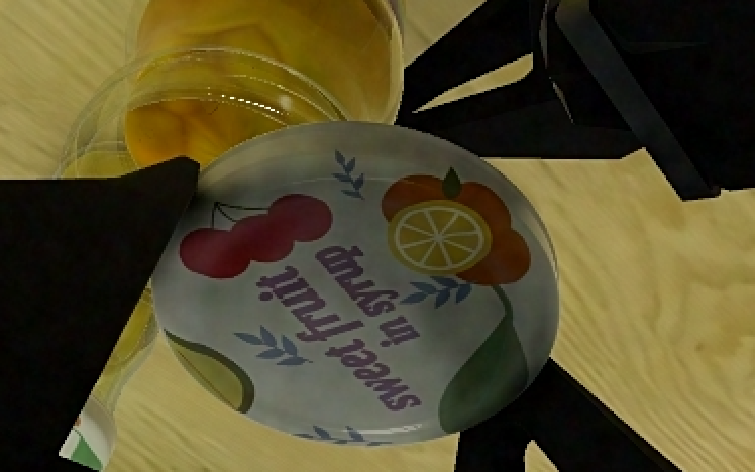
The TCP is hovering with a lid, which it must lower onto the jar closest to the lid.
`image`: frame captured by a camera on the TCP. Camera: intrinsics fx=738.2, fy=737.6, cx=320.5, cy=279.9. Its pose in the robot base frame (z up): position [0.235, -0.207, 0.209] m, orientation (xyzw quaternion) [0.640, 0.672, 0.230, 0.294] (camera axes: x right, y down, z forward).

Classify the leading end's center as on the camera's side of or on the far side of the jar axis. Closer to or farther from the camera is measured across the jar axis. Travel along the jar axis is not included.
Camera's side
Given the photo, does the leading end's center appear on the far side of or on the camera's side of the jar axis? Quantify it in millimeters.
Camera's side, 6.8 mm
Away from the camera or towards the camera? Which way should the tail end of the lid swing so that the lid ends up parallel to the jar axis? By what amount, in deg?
Away, 0.9°
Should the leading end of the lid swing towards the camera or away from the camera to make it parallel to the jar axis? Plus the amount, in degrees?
Towards, 0.9°
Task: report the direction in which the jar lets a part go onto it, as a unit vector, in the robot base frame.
[0.00, 0.00, -1.00]
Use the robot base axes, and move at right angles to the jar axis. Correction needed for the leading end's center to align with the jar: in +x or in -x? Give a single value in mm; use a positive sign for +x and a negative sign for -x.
2.2
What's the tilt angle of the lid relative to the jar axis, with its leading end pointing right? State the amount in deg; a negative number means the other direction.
0.9
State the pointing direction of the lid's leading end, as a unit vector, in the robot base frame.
[0.02, 0.01, -1.00]
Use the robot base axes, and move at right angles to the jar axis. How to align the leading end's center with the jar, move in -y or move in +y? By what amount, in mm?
-y, 25.0 mm
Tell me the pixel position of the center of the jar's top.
(214, 226)
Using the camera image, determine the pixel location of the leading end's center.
(353, 291)
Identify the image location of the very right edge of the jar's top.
(367, 259)
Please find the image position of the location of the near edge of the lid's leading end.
(407, 124)
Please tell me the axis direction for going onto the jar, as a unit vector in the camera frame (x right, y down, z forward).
[0.10, -0.69, 0.72]
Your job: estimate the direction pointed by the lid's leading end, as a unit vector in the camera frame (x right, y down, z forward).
[0.11, -0.67, 0.73]
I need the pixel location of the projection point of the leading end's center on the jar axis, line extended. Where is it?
(193, 289)
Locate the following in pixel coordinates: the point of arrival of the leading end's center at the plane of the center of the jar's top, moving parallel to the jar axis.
(360, 226)
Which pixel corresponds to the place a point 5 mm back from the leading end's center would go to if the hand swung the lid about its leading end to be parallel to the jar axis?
(351, 314)
